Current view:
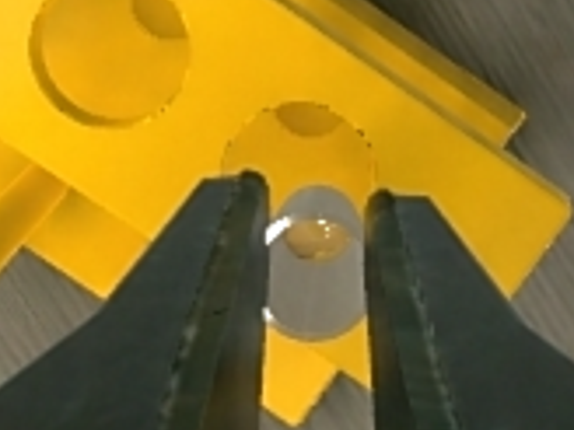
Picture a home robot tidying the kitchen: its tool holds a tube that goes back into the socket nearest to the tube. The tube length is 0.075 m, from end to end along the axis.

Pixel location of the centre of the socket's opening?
(299, 180)

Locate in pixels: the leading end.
(318, 224)

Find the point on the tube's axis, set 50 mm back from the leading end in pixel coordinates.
(315, 254)

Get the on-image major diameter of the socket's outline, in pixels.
155 px

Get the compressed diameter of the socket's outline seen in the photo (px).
150 px

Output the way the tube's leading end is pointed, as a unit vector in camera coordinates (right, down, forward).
[-0.05, 0.04, 1.00]

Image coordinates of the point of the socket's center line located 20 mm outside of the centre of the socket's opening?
(294, 211)

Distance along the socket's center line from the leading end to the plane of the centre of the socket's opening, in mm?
Unclear from nearly end-on: roughly 0 to 22 mm. A look from the side would settle it.

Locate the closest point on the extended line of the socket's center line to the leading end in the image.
(298, 185)

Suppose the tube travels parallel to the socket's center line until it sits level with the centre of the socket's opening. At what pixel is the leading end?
(318, 218)

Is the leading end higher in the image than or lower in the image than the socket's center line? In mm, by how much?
lower, 5.6 mm

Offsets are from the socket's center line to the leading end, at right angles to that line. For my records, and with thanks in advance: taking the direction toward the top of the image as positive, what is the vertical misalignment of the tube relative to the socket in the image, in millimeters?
-5.6 mm

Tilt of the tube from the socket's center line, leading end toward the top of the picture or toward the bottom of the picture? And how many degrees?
down, 10 degrees

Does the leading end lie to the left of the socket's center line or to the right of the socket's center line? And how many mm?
right, 2.7 mm

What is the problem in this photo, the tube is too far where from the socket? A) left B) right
B
